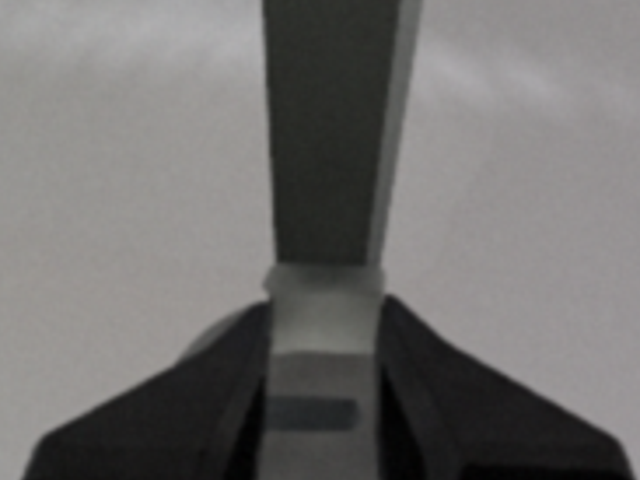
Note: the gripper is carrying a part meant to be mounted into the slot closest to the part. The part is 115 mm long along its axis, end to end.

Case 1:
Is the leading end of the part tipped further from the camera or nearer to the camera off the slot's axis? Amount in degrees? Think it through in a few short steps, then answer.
If it were straight, the part would be seen about 34° from end-on
It's seen about 25° from end-on
Its back end leans 34 - 25 = 9° nearer to the camera, so its leading end points further from the camera
Final answer: further, 9°
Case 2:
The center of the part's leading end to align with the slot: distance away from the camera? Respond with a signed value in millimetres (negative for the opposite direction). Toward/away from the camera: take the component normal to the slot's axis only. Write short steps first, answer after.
Leading end at (323, 344), slot at (308, 414)
Gap along the axis ≈ 29.6 mm
Pushed straight in, it lands at (319, 414)
Its miss has a component of 0.5 px further from the camera
Scale that way ≈ 3.77 px/mm
Offset = 0.5 / 3.77 = 0.1 mm
Final answer: -0.1
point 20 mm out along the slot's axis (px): (310, 369)
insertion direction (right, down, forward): [-0.03, 0.57, 0.82]
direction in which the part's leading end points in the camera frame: [-0.02, 0.45, 0.89]
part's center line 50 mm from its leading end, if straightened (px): (334, 169)
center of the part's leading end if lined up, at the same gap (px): (311, 344)
